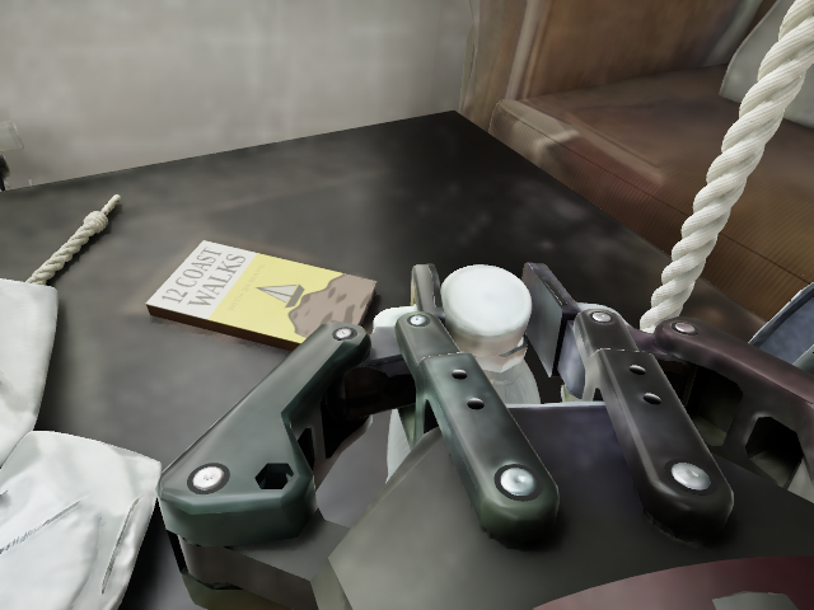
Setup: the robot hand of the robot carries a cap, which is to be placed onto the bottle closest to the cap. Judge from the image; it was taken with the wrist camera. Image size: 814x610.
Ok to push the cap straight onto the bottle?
Not yet. Swing the cap's back end 9 degrees further from the camera, pivoting on its leading end. Shift the cap 5.2 mm to the right and 2.1 mm further from the camera. Then slide it straight on.

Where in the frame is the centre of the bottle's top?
[494, 329]

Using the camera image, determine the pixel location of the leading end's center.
[480, 319]

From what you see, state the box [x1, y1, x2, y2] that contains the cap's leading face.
[436, 285, 525, 357]

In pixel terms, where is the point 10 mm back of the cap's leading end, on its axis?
[484, 300]

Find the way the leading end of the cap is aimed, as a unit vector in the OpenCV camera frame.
[-0.01, 0.62, 0.79]

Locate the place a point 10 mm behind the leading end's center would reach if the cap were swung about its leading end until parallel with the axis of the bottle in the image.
[486, 297]

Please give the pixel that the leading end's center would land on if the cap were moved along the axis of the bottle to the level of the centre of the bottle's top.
[478, 329]
